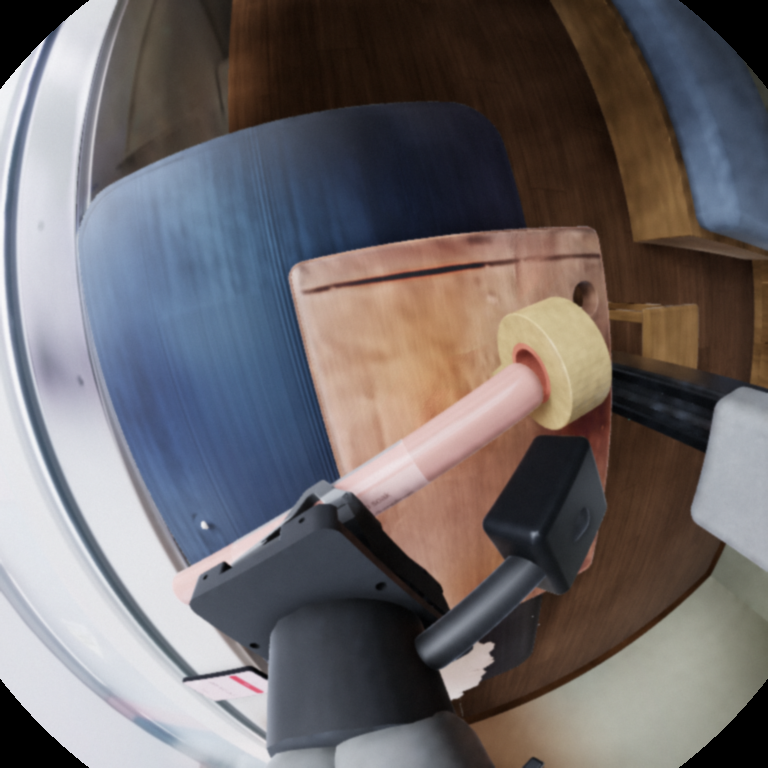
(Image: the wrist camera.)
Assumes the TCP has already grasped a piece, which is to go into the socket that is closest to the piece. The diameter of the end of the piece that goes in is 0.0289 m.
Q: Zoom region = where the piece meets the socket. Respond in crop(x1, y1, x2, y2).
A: crop(340, 250, 610, 520)
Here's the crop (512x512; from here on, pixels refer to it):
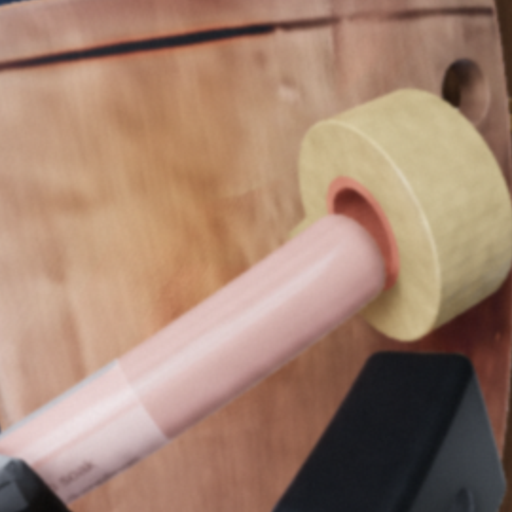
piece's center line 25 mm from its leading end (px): (305, 289)
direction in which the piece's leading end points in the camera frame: [0.82, -0.56, -0.06]
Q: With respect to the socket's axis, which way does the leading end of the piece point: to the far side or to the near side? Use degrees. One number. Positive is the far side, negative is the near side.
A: -9
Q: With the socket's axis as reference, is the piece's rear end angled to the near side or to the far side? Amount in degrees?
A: 9 deg to the far side
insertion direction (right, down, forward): [0.92, -0.40, 0.07]
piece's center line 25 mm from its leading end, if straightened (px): (301, 275)
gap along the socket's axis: 2.2 mm
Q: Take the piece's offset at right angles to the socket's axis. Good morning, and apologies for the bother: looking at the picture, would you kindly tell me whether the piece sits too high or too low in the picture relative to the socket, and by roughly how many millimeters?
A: Too low, by 3.2 mm
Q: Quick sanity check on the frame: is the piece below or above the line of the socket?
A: Below
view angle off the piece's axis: 71 deg
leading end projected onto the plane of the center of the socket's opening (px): (375, 239)
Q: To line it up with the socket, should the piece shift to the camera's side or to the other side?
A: the other side
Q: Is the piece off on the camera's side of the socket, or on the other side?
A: the camera's side
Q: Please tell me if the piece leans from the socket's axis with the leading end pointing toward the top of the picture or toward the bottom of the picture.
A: up
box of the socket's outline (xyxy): [333, 187, 391, 280]
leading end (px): (369, 241)
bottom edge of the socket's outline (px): (382, 279)
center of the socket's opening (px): (361, 234)
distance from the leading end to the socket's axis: 7.6 mm
